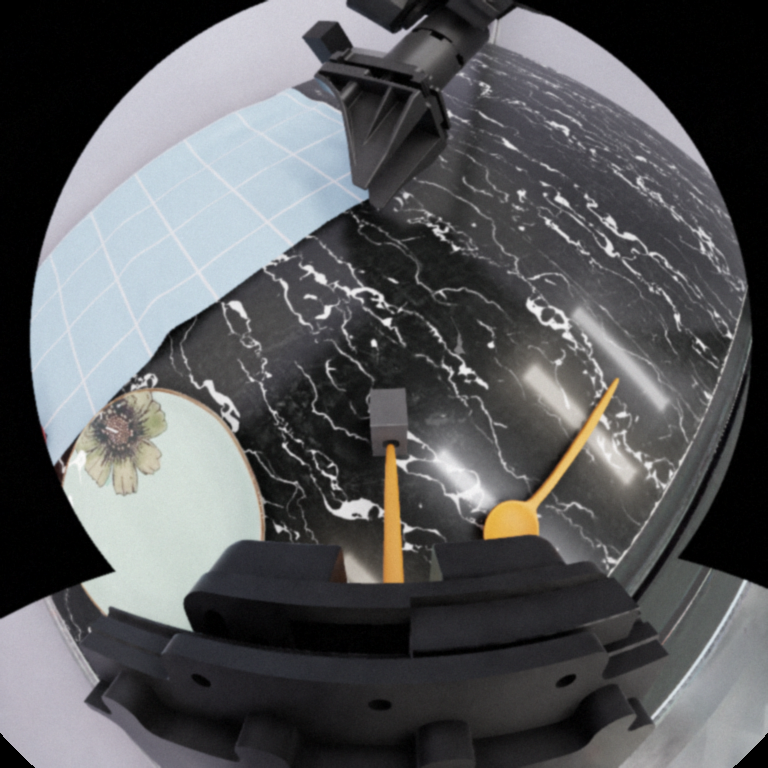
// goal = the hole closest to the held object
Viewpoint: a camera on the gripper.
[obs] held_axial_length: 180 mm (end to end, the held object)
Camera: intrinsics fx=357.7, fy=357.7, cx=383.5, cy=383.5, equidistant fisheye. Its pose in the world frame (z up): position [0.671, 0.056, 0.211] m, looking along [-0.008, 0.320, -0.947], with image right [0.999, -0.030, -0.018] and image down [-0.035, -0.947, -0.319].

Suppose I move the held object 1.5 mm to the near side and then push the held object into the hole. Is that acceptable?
No. That move goes the wrong way. Swing the held object's back end 3 deg to the near side, pivoting on its leading end. Move the held object 1.5 mm to the far side. Then guide it straight in.
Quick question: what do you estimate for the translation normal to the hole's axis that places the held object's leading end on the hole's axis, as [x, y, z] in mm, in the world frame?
[0.3, -0.6, -1.4]
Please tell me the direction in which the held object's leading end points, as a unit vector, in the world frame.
[0.01, 0.94, -0.33]
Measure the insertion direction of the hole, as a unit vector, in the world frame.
[0.00, 0.92, -0.39]
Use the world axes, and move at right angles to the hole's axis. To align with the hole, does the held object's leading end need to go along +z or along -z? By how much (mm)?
1.4 mm -z
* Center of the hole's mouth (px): x=390, y=444
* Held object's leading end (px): x=390, y=444
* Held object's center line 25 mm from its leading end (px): x=391, y=486
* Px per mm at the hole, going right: 1.8
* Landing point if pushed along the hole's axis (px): x=390, y=442
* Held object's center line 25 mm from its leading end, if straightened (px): x=391, y=484
